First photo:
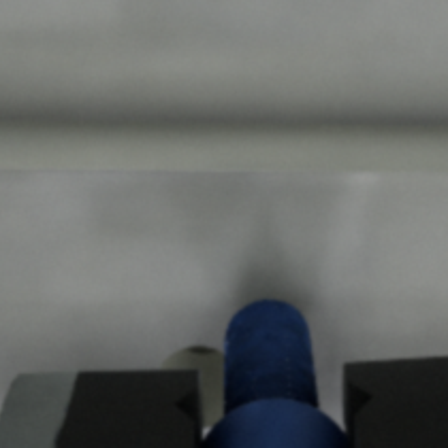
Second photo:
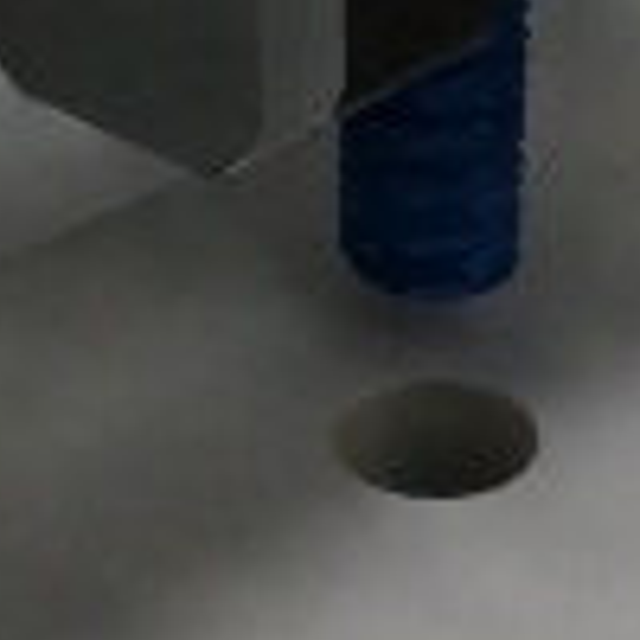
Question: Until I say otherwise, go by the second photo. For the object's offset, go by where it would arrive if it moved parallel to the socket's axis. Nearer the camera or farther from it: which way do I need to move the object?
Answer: Nearer the camera.

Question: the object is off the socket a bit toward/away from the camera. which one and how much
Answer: away, 10 mm
